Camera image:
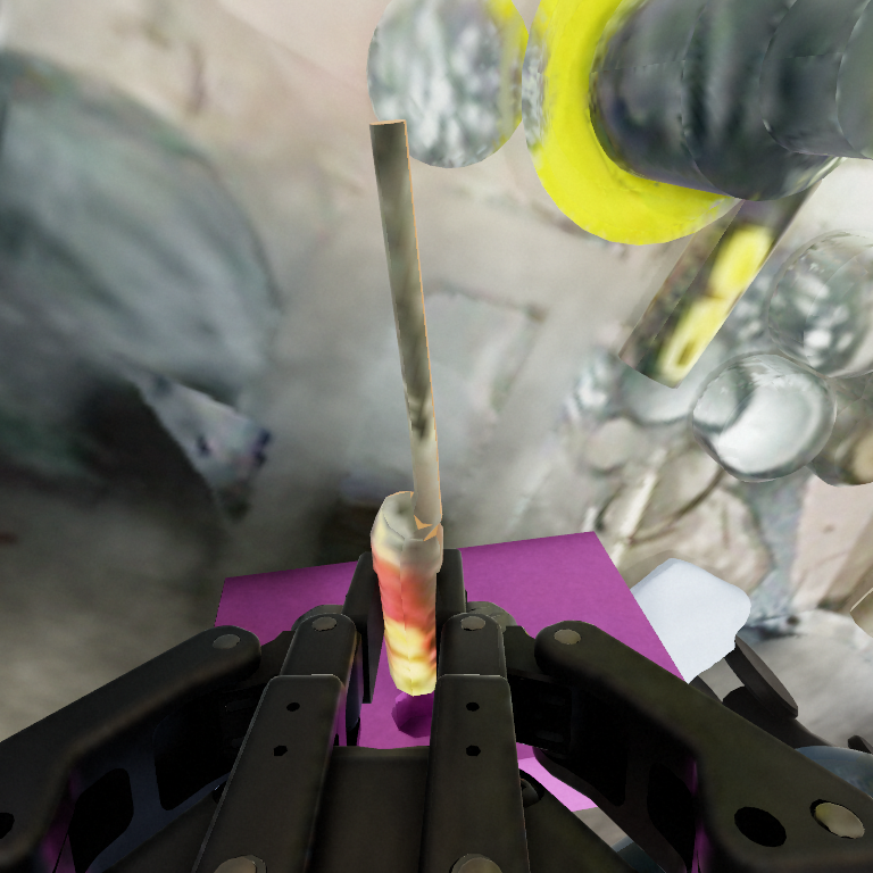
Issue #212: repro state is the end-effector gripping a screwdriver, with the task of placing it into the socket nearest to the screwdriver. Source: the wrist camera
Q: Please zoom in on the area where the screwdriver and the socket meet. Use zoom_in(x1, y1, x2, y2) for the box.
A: zoom_in(240, 450, 590, 800)
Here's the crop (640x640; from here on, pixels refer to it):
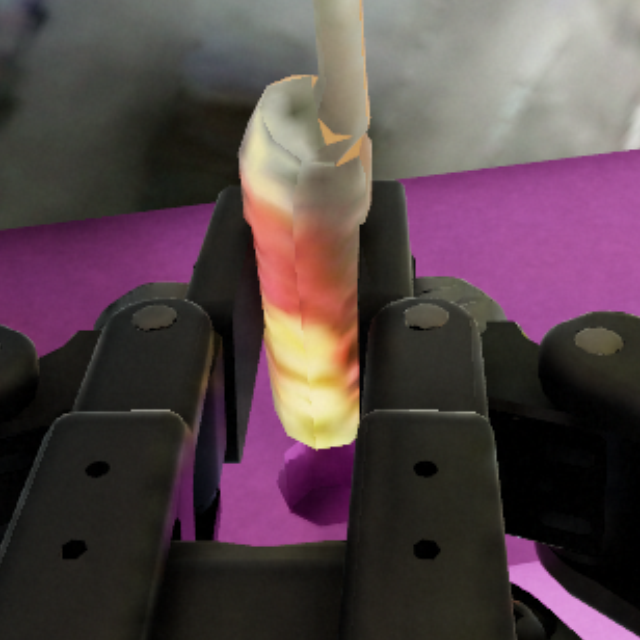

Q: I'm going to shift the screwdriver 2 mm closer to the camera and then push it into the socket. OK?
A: No. That move goes the wrong way. Tilt the screwdriver's tail end 8° farther from the camera, pivoting on its leading end. Move the screwdriver 2 mm farther from the camera. Then slide it straight in.

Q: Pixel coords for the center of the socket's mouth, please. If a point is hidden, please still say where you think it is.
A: [329, 475]

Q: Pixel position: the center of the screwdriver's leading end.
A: [326, 399]

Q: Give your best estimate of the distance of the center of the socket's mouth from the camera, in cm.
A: 21.9 cm

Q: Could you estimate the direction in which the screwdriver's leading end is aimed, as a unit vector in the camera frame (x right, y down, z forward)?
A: [0.04, 0.78, 0.62]

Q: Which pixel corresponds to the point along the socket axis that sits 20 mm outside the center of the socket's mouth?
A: [324, 404]

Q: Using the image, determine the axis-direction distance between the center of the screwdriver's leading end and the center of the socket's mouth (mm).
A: 24 mm

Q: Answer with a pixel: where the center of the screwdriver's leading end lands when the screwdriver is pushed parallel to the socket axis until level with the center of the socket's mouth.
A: [332, 485]

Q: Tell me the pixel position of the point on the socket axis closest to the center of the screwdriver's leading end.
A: [323, 390]
